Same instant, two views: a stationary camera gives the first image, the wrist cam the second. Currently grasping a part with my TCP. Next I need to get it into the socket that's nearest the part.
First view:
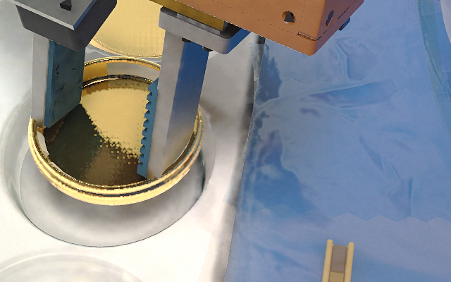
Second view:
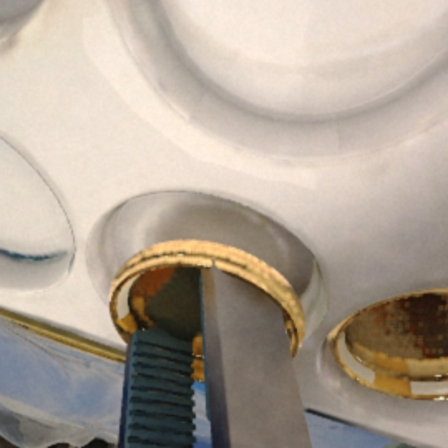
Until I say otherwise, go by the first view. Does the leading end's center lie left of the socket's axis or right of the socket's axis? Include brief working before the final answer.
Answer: Leading end at (117, 136), socket at (107, 150)
Gap along the axis ≈ 3.8 mm
Pushed straight in, it lands at (117, 142)
Its miss has a component of 11.8 px right
Scale that way ≈ 2.58 px/mm
Offset = 11.8 / 2.58 = 4.6 mm
Final answer: right

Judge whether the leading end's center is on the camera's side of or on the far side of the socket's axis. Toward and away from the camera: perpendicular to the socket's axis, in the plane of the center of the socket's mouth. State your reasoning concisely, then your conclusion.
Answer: The first view: leading end at (117, 136), socket at (107, 150)
The second view: leading end at (206, 308), socket at (199, 291)
Let g be the gap along the axis, d the offset away from the first view's camera, and s the offset to the right in the first view
s ≈ 4.6 mm
In the first view it looks 4.7 mm out along the axis: 0.58 g + 0.81 d - 0.01 s = 4.7
In the second view it looks 5.2 mm out along the axis: 0.75 g - 0.19 d + 0.63 s = 5.2
Solving: g = 3.9 mm, d = 3.1 mm
Final answer: far side

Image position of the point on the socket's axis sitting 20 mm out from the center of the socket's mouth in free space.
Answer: (102, 119)

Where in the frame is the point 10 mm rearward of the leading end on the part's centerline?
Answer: (115, 121)

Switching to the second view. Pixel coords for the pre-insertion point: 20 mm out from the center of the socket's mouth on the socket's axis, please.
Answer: (185, 336)

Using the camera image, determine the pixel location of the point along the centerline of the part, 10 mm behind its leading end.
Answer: (200, 331)

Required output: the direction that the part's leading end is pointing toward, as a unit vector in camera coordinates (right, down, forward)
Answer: [0.23, -0.66, 0.71]

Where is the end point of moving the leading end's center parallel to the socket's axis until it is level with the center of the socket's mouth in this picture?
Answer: (208, 300)

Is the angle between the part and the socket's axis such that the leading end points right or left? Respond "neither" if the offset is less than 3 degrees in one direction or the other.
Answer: neither
